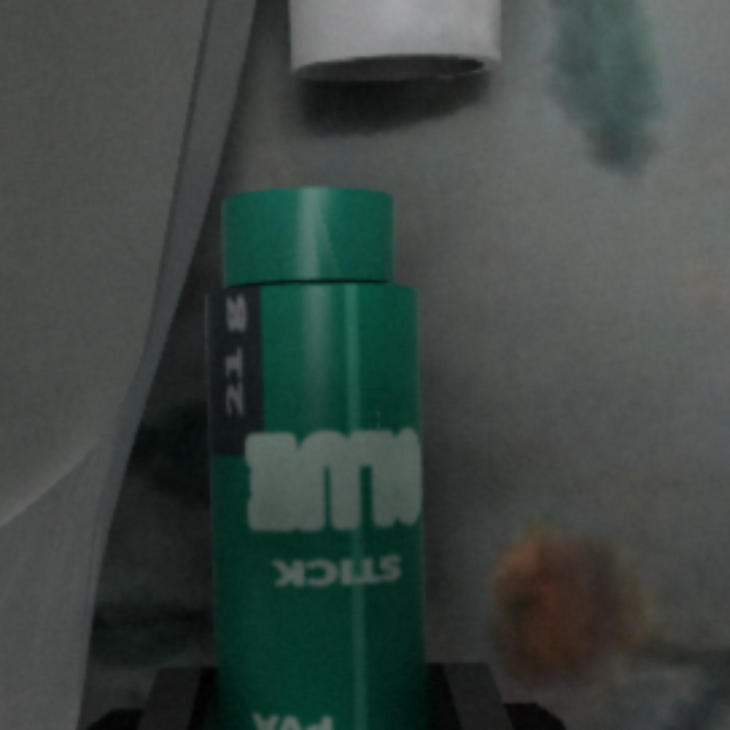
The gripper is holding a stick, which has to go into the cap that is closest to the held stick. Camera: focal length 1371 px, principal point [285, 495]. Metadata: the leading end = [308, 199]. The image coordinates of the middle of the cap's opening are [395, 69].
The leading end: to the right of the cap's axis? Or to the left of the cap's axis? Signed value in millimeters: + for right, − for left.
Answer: -10
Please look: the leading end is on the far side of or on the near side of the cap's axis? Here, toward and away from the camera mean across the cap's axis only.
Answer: near side
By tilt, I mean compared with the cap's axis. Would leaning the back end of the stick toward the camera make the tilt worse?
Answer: Yes
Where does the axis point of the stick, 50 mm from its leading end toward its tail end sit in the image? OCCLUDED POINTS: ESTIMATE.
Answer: [319, 642]
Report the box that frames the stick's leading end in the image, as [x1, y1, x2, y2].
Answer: [222, 185, 394, 212]
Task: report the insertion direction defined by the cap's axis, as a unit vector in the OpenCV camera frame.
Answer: [-0.03, -0.98, -0.18]
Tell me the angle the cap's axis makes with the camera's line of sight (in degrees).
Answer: 83°
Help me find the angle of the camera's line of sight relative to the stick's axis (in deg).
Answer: 81°
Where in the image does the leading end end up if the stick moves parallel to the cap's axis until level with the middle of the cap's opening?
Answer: [304, 61]
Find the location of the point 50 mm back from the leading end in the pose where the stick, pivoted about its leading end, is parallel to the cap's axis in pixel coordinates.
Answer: [320, 631]
